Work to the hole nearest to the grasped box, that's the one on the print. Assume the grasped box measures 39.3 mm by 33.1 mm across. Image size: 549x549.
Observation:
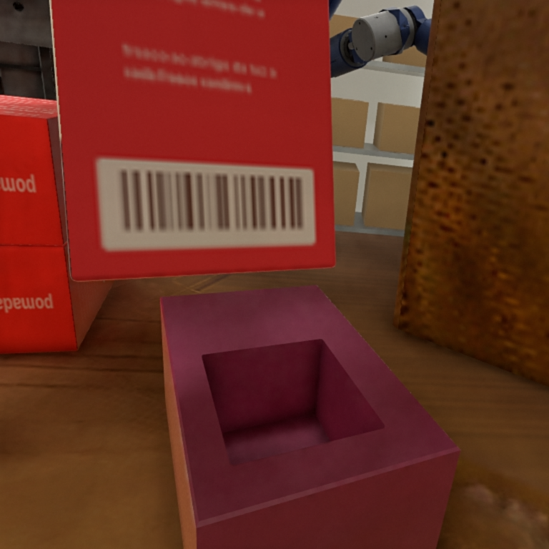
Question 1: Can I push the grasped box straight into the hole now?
No. Swing the grasped box's rear end 4° right and 18° to the near side, pivoting on its leading end. Move the grasped box 17 mm right and 17 mm to the far side. Then slide it straight in.
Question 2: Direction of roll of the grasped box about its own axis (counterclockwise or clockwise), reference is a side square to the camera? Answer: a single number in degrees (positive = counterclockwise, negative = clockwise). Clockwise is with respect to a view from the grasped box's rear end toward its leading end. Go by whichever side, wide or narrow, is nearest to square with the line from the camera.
+7
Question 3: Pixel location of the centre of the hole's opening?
(286, 388)
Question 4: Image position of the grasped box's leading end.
(200, 267)
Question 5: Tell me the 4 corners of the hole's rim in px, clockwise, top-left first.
(200, 354), (322, 338), (386, 427), (230, 465)
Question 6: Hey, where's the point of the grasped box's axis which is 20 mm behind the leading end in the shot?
(193, 145)
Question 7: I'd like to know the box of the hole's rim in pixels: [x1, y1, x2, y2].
[200, 338, 386, 465]
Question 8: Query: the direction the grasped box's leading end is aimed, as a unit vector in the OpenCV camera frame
[0.02, 1.00, 0.08]
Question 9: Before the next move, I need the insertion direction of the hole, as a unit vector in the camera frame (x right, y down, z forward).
[-0.12, 0.92, 0.37]
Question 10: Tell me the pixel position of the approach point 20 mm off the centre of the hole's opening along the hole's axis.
(291, 314)
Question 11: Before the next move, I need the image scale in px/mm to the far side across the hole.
2.5
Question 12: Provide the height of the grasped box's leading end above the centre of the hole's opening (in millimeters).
38
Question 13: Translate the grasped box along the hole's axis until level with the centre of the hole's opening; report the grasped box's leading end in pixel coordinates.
(202, 443)
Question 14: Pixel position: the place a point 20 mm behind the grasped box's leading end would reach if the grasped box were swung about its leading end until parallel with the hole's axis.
(198, 144)
